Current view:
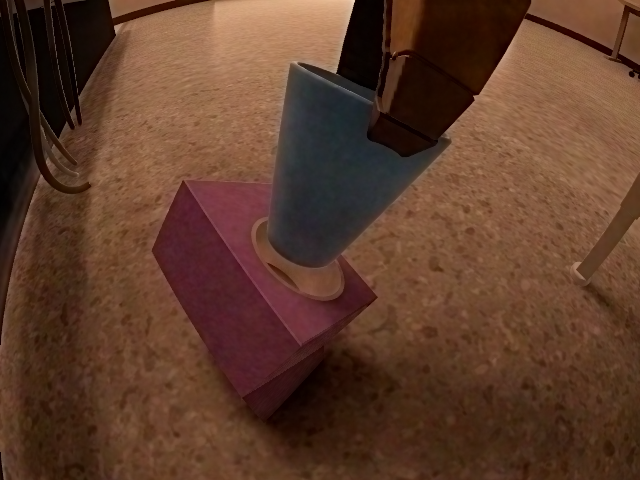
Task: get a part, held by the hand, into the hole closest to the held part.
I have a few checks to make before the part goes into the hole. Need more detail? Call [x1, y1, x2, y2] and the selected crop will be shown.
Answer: [150, 40, 470, 360]
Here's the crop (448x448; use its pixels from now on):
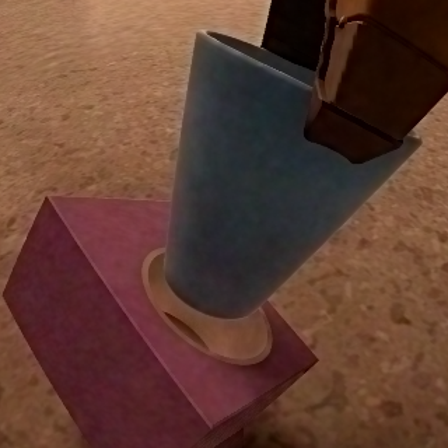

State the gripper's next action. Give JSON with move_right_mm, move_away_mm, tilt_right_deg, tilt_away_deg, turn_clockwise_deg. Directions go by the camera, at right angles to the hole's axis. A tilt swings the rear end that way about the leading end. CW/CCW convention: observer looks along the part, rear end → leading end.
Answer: {"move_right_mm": 3.9, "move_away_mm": 2.5, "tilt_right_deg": 11, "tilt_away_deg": 5, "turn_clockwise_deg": 0}

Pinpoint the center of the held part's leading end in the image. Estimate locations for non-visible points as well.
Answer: (210,287)

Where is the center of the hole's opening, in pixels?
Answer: (210,301)

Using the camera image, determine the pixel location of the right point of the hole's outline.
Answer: (265,346)

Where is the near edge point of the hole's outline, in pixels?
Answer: (184,334)

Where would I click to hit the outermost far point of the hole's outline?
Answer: (230,276)

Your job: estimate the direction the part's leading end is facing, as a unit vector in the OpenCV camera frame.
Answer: [-0.40, 0.76, 0.51]

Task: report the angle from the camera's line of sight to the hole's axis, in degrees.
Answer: 59°

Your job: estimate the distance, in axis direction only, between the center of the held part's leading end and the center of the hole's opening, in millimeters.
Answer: 6.9 mm

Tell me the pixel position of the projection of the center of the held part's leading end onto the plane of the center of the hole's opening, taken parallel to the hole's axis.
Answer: (201,298)

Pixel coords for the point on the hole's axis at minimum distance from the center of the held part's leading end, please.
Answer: (219,290)
